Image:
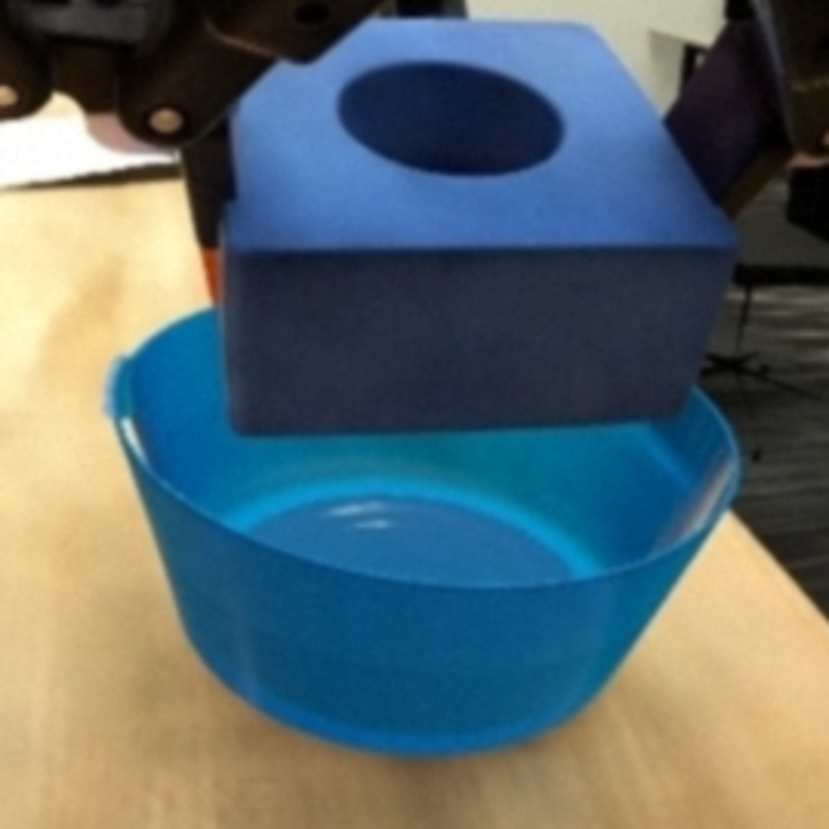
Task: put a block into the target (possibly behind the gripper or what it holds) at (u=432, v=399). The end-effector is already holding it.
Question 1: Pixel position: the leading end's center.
(426, 286)
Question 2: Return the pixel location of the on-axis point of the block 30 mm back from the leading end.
(443, 146)
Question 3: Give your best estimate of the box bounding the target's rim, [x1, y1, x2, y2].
[129, 291, 732, 583]
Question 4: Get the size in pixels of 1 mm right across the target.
5.2
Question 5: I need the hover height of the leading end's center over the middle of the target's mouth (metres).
0.0211 m
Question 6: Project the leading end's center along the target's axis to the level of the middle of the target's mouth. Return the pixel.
(415, 388)
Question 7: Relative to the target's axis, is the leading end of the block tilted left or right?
Left
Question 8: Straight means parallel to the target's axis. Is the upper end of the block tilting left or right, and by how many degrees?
Right, 2 degrees
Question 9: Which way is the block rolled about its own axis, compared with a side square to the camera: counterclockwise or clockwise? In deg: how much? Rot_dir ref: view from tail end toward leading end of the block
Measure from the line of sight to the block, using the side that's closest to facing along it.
Counterclockwise, 14°
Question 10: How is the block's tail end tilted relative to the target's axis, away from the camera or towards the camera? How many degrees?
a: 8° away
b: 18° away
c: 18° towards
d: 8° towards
c
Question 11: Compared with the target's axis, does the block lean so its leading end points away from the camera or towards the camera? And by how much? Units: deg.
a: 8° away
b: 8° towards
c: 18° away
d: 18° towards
c
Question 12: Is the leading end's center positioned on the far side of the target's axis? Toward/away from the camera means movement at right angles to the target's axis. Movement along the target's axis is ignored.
Yes
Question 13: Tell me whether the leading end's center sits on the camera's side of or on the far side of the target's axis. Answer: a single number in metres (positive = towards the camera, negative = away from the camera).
-0.0040
